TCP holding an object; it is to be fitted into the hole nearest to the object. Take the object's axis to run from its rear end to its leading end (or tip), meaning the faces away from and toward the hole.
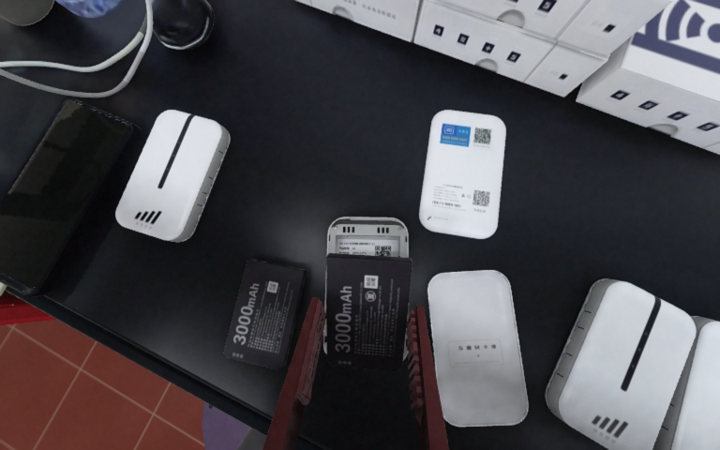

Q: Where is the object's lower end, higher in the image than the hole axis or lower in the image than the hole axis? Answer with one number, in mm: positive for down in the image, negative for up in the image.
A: 11.2
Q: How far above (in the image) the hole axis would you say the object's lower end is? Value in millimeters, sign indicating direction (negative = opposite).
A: -11.2
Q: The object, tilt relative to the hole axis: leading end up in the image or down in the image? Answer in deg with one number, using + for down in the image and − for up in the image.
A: -22
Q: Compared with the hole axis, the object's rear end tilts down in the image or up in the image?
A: down
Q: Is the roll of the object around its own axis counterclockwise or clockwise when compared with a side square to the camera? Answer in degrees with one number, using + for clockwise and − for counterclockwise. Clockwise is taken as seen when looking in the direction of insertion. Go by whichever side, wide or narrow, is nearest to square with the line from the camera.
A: -1
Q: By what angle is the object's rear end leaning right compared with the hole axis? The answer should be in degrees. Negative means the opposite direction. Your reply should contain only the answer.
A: -2
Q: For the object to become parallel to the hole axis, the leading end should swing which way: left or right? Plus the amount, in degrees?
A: left, 2 degrees
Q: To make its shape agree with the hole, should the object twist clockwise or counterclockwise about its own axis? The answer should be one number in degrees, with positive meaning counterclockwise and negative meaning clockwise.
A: 2
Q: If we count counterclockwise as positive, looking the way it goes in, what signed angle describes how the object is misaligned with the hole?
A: -2°
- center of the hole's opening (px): (366, 287)
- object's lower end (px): (366, 311)
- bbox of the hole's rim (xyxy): [331, 234, 400, 344]
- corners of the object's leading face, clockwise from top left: (328, 252), (411, 257), (401, 363), (328, 357)
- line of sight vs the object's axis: 35 degrees
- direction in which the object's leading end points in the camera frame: [0.07, -0.24, 0.97]
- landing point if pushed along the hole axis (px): (367, 303)
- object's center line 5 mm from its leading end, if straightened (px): (366, 313)
